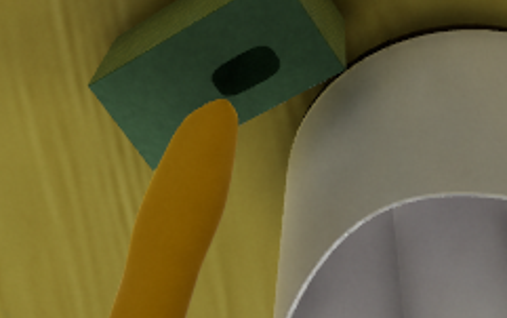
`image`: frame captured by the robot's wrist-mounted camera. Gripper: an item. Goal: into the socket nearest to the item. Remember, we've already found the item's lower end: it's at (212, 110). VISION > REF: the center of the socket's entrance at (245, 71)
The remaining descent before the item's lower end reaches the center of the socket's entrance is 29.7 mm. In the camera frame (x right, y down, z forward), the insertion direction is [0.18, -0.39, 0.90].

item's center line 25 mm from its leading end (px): (196, 159)
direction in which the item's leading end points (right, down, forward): [0.20, -0.42, 0.89]
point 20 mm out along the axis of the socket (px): (238, 101)
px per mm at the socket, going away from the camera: 2.9
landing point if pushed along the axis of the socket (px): (224, 64)

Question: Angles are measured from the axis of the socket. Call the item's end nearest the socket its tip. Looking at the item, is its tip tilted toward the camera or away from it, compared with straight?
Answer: toward

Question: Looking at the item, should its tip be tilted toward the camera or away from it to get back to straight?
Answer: away

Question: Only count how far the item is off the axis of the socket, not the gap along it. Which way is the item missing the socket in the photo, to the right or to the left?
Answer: It's missing it to the left.

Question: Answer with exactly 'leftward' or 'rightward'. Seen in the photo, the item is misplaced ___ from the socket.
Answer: leftward
